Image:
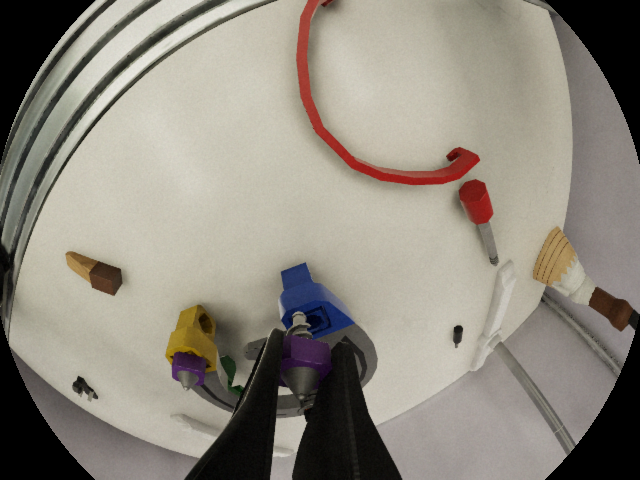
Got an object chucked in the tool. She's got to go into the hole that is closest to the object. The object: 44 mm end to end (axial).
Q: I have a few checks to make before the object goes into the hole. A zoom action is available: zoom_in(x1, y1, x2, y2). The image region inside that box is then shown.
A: zoom_in(240, 260, 370, 390)
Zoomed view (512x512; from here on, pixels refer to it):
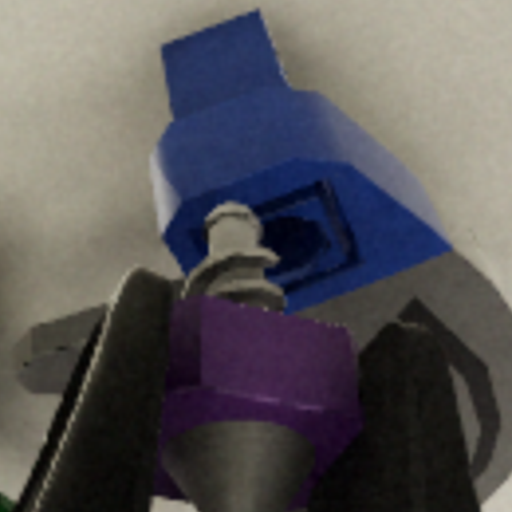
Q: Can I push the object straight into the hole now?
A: Not yet. Tilt the object's rear end 8° right and 4° away from the camera, pivoting on its leading end. Move the object 5 mm right and 17 mm away from the camera. Then slide it straight in.
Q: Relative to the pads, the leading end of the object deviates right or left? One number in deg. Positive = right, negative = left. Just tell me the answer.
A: -2
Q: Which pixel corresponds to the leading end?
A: (231, 216)
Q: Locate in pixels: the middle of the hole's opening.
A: (281, 250)
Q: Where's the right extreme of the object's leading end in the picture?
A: (257, 213)
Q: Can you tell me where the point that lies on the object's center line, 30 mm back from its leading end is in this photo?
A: (237, 424)
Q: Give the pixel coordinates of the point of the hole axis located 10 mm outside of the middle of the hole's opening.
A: (297, 304)
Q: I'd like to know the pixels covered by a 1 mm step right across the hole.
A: 7.2
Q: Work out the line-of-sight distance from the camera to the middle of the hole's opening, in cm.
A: 12.7 cm
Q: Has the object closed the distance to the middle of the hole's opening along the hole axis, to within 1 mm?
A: no
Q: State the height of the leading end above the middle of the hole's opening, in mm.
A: 7 mm
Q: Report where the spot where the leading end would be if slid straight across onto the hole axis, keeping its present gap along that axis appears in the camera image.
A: (293, 289)
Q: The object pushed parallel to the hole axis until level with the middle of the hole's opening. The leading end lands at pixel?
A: (221, 176)
